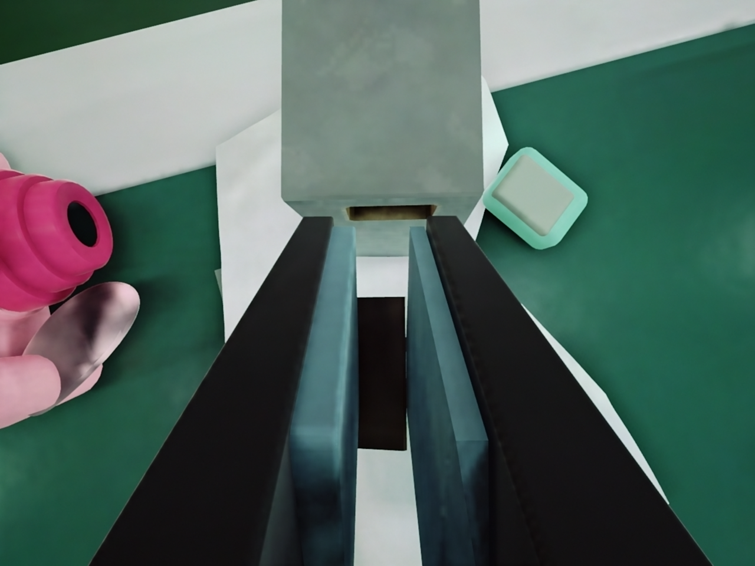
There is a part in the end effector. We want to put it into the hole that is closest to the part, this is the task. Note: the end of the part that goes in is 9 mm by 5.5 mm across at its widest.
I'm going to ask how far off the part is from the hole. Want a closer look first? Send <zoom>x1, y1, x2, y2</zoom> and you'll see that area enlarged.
<zoom>190, 140, 550, 500</zoom>
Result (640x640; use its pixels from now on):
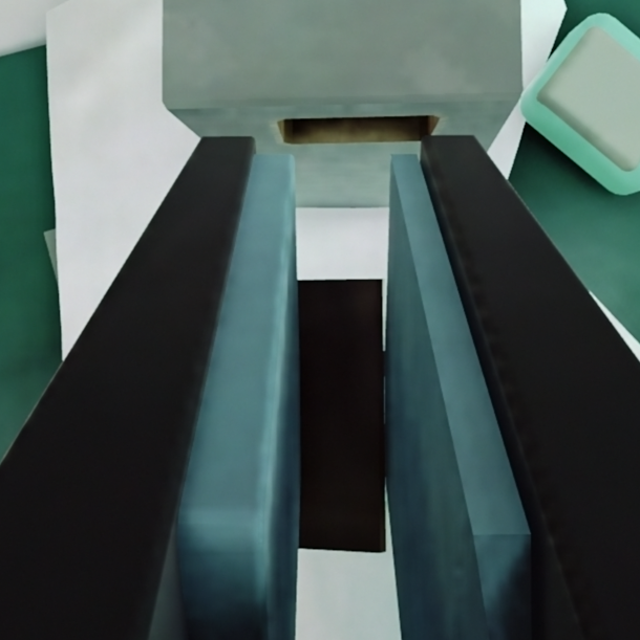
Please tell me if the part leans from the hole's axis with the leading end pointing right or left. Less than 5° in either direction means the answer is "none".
none
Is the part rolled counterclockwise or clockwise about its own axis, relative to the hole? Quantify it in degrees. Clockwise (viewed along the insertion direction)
7° counterclockwise
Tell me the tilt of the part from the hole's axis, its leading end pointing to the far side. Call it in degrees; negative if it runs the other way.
-1
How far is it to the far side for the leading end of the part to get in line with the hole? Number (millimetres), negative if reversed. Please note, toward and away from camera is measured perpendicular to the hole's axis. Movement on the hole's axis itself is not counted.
0
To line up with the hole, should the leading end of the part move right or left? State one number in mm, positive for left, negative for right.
-2
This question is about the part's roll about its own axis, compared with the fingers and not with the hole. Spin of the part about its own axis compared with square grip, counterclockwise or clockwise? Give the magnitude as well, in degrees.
12° counterclockwise
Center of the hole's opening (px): [356, 130]
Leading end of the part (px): [335, 279]
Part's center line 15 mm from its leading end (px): [337, 450]
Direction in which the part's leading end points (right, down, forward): [-0.01, -1.00, 0.04]
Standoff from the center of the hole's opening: 13 mm
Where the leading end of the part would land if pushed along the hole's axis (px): [334, 130]
